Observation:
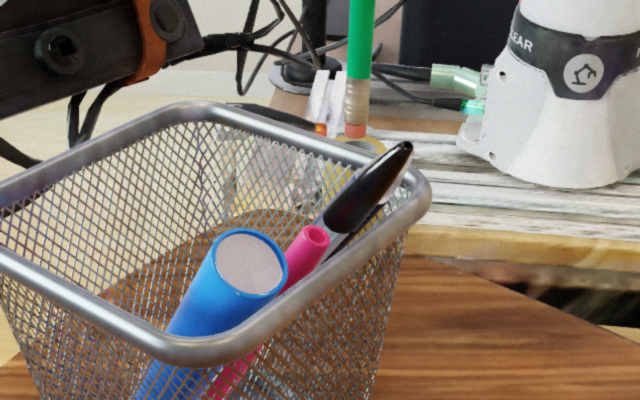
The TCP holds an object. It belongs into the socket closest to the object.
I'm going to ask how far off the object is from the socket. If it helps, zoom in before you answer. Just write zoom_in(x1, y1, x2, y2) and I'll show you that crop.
zoom_in(280, 30, 420, 170)
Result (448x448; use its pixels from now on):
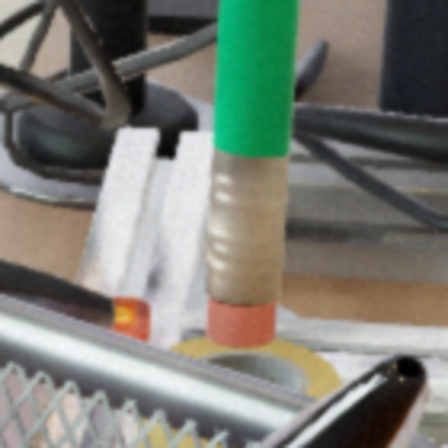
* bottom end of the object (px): (239, 340)
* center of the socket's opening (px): (239, 382)
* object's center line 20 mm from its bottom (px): (250, 189)
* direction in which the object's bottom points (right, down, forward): [-0.04, 0.89, 0.46]
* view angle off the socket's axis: 61°
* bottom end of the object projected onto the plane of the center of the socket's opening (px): (238, 383)

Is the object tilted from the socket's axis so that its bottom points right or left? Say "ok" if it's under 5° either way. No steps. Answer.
ok

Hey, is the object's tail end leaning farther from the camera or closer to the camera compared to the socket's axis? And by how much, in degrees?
5° farther
